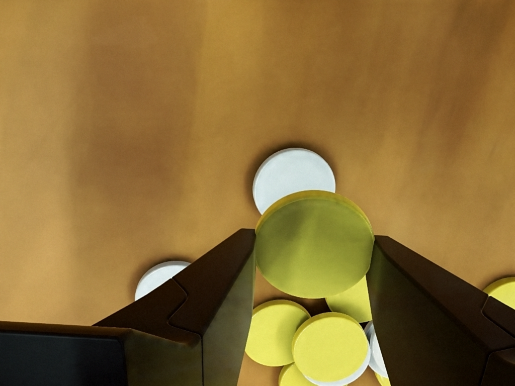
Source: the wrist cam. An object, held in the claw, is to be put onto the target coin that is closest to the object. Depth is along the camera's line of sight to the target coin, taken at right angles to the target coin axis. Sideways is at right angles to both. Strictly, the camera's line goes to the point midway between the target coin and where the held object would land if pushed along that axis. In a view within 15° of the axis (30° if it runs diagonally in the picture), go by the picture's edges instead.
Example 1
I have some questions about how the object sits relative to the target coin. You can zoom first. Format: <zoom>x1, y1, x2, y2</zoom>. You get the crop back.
<zoom>130, 60, 380, 310</zoom>
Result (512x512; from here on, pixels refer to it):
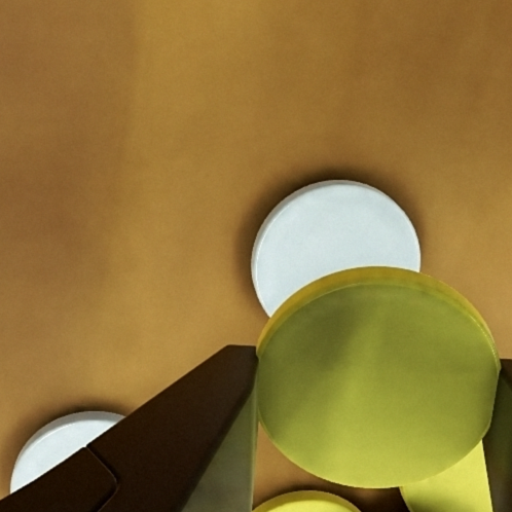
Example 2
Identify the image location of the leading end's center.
x=374, y=373
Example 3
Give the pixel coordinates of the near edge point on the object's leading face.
x=315, y=277
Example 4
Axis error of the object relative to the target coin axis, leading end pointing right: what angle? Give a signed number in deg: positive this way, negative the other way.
13
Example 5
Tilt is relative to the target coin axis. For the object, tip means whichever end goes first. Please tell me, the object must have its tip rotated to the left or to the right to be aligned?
To the left.
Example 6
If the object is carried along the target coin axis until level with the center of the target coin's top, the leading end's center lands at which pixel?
x=307, y=253
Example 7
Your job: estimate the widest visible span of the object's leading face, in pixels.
244 px
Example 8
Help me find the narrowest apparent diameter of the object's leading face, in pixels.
205 px
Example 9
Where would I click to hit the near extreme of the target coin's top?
x=296, y=196
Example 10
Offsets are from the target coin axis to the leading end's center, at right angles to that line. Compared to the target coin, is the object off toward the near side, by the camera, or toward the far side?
Toward the near side, 5.0 mm.
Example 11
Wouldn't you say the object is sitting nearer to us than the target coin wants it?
Yes
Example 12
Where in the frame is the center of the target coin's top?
x=338, y=267
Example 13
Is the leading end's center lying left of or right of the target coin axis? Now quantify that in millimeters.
left, 3.2 mm
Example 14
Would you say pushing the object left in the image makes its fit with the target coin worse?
Yes
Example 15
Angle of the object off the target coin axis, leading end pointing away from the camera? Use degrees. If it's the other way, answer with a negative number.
-1
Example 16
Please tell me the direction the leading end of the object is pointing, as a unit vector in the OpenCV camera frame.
[0.06, -0.44, 0.90]
